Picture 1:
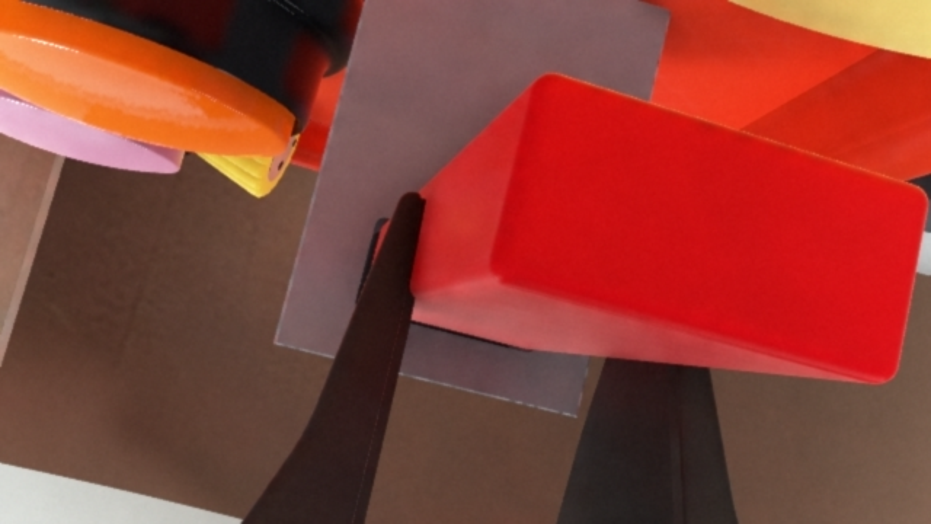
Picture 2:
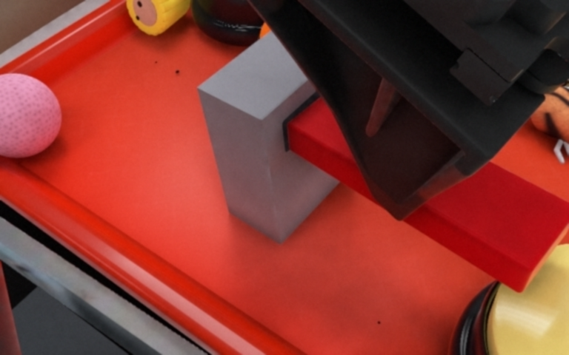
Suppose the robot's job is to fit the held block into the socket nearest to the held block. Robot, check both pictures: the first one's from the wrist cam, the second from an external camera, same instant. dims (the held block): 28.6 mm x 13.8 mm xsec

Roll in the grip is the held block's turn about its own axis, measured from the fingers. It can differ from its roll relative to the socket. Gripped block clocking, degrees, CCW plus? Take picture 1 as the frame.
-2°
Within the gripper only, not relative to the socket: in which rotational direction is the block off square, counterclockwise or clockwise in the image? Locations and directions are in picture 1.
Clockwise
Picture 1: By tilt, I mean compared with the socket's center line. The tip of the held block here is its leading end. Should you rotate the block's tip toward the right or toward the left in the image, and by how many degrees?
Toward the right, 4°
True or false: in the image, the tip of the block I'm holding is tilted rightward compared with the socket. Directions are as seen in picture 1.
False
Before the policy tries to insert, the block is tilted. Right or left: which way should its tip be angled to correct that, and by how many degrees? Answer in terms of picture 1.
Right, 4 degrees
